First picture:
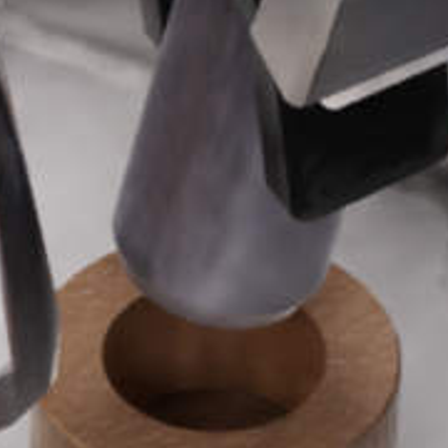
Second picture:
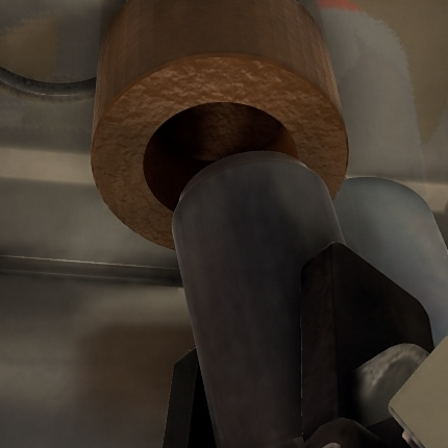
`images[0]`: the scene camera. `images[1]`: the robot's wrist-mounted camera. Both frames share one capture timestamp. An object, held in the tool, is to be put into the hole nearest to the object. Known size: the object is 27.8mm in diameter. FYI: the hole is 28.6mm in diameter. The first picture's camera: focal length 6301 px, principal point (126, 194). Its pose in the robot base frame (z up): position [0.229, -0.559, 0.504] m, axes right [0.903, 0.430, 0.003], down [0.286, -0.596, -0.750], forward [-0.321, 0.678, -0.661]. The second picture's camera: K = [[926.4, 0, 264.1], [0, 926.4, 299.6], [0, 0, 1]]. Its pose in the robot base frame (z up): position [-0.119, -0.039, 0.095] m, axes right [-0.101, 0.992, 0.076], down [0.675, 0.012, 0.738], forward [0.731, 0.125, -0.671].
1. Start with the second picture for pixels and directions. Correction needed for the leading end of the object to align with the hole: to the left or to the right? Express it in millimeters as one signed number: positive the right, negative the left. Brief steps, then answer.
Leading end at (246, 196), hole at (221, 166)
Gap along the axis ≈ 10.6 mm
Pushed straight in, it lands at (242, 157)
Its miss has a component of 22.0 px to the right
Scale that way ≈ 5.46 px/mm
Offset = 22.0 / 5.46 = 4.0 mm
So: -4.0
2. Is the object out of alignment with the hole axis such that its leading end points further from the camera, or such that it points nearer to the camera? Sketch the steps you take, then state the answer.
If it were straight, the object would be seen about 41° from end-on
It's seen about 53° from end-on
Its rear end leans 53 - 41 = 12° further from the camera, so its leading end points nearer to the camera
So: nearer
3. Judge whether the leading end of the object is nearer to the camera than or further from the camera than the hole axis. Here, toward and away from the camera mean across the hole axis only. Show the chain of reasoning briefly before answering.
The second picture: leading end at (246, 196), hole at (221, 166)
The first picture: leading end at (212, 268), hole at (214, 354)
Let g be the gap along the axis, d the offset away from the second picture's camera, and s the offset to the right in the second picture
s ≈ 4.0 mm
In the second picture it looks 5.4 mm out along the axis: 0.64 g + 0.77 d - 0.01 s = 5.4
In the first picture it looks 10.7 mm out along the axis: 0.73 g - 0.19 d + 0.65 s = 10.7
Solving: g = 10.6 mm, d = -1.8 mm
So: nearer
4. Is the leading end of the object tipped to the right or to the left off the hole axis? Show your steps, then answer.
Leading end at (246, 196)
30 mm back along its center line: (285, 343)
If it were straight, that would be at (258, 326)
The difference has a component of 25.9 px to the right
At about 6.42 px/mm, that's 25.9 / 6.42 = 4.0 mm
Its rear end leans asin(4.0 / 30) = 8° that way, so its leading end points to the left
So: left
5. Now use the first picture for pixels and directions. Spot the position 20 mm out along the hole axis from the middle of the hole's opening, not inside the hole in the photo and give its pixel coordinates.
(216, 236)
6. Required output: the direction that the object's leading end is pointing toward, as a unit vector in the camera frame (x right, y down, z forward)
[-0.22, 0.78, 0.59]
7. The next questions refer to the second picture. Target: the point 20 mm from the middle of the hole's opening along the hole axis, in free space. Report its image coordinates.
(226, 242)
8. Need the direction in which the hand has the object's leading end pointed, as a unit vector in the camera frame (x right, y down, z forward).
[-0.21, -0.83, 0.51]
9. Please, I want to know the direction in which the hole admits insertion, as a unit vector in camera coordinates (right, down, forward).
[-0.08, -0.74, 0.67]
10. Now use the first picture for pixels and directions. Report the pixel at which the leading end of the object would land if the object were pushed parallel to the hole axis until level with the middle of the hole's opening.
(211, 330)
